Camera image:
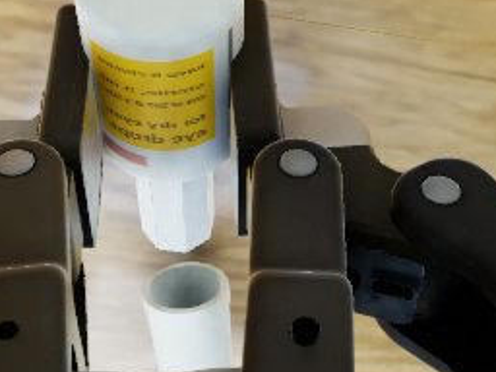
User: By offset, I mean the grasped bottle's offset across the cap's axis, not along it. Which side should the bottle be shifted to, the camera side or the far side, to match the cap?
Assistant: The far side, 6.0 mm.
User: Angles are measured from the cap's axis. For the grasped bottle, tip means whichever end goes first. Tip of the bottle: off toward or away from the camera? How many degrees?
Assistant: Away, 24°
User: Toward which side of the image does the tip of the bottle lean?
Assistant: Left
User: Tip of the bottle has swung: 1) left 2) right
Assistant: 1
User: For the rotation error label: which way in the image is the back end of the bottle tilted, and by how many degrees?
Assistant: Right, 2°
